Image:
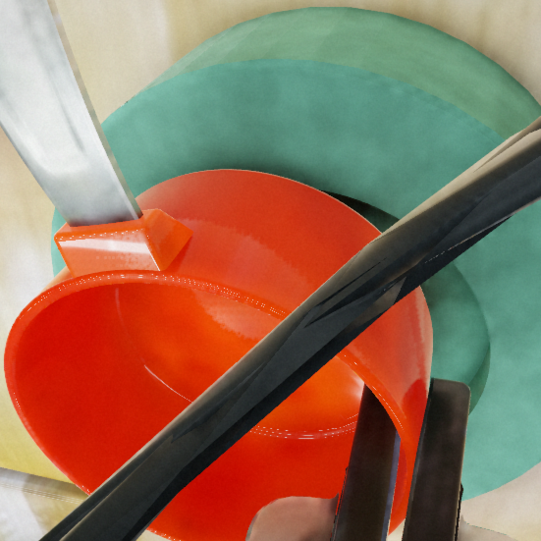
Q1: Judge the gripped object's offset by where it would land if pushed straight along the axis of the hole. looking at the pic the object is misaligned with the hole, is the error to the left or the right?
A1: to the left

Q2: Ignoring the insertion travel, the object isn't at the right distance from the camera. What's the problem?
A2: It's too close to the camera.

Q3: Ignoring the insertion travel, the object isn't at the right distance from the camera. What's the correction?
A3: Move it farther from the camera.

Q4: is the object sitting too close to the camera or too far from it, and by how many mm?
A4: too close to the camera, 4 mm
